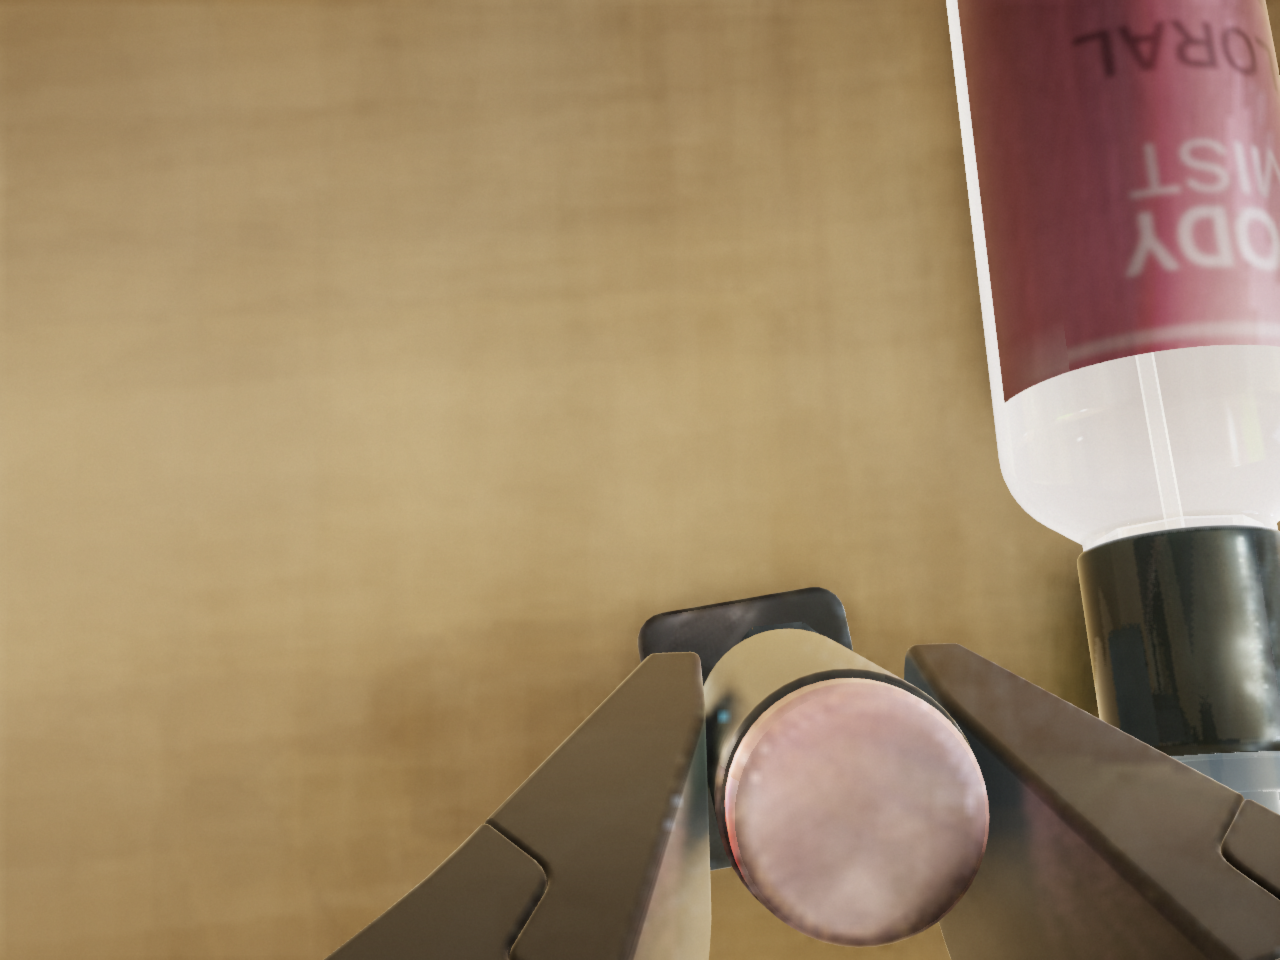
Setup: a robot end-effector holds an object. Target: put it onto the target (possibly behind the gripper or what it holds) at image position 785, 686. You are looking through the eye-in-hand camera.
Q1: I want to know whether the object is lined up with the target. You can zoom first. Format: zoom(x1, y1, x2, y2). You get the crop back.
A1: zoom(620, 580, 1000, 960)
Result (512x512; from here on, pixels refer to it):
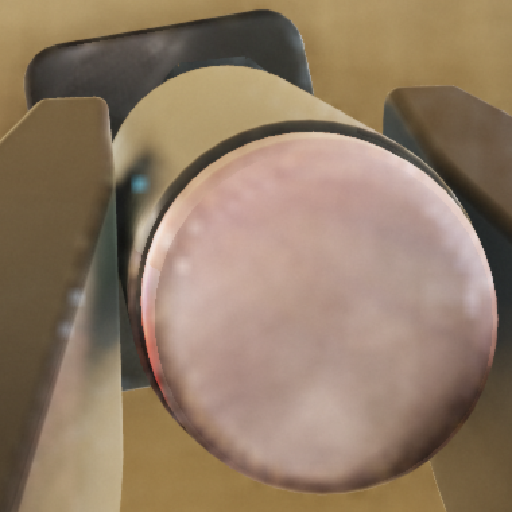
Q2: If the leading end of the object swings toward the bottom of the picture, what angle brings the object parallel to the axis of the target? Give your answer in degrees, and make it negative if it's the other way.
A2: 12.0
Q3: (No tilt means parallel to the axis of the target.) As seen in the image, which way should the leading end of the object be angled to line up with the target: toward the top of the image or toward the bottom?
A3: bottom
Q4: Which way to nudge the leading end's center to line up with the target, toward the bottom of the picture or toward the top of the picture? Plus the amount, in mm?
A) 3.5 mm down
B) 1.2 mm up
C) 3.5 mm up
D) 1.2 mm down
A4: C
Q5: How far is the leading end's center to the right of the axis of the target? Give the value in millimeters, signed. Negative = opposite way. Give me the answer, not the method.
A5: 0.1
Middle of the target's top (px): [222, 143]
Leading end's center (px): [227, 190]
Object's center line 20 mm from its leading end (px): [258, 231]
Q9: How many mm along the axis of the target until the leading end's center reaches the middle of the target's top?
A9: Can't tell exactly from nearly end-on: probably 0 to 5 mm. A side view would settle it.
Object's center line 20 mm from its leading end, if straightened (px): [255, 157]
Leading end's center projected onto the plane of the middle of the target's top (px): [225, 193]
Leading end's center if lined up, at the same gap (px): [225, 139]
